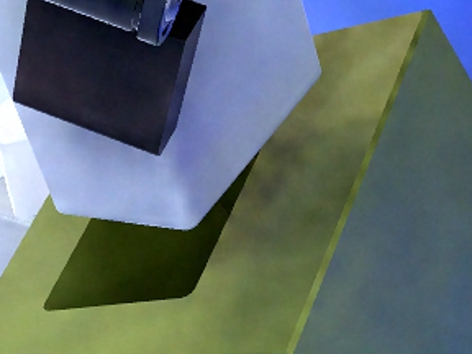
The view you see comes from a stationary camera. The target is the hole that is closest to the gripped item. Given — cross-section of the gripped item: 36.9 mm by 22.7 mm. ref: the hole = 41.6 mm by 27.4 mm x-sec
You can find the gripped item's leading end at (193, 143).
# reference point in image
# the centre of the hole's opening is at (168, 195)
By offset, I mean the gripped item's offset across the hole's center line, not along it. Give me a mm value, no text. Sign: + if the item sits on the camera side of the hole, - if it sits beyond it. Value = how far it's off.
9
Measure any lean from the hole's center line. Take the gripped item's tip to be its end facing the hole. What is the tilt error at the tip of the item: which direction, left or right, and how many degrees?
Left, 15°
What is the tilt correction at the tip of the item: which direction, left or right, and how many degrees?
Right, 15°
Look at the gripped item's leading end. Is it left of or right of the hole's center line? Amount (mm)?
Right, 7 mm
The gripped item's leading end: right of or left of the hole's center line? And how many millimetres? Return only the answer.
Right, 7 mm
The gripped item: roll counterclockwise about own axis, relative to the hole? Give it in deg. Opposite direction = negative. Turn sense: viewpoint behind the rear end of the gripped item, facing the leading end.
-6
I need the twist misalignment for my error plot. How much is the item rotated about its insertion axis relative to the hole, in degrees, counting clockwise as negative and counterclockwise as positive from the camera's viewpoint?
-6°
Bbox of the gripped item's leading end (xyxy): [53, 66, 326, 234]
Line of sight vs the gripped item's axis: 60°
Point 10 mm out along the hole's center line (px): (131, 146)
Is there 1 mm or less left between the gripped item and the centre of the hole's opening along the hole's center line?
No
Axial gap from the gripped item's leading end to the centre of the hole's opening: 9 mm
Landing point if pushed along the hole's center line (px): (227, 190)
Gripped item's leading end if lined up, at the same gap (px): (134, 149)
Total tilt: 15°
